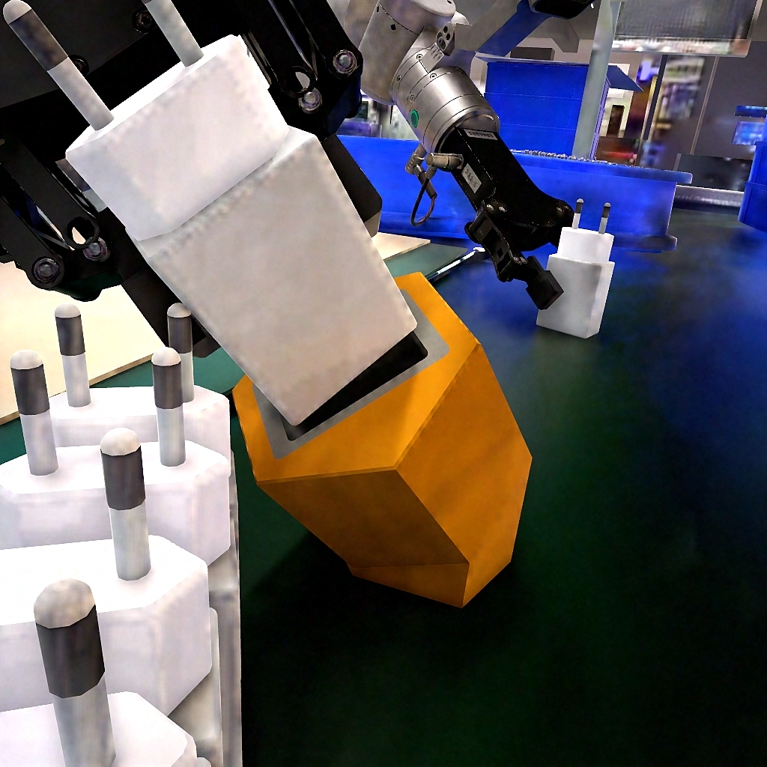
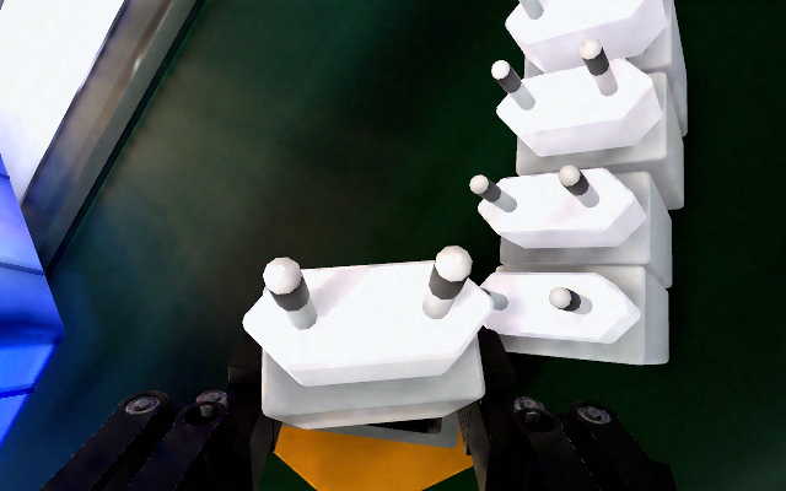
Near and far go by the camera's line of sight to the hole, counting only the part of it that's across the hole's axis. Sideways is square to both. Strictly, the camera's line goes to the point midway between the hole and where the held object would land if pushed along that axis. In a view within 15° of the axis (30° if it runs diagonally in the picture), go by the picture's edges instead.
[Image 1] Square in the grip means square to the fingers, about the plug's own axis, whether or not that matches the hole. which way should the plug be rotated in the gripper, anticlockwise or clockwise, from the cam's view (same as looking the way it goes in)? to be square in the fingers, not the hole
clockwise

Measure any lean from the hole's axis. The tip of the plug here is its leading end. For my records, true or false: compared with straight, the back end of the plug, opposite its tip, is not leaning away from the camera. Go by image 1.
False

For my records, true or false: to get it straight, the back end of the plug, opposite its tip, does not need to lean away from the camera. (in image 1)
True

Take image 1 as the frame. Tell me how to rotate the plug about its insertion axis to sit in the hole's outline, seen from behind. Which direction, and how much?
Clockwise, 12 degrees
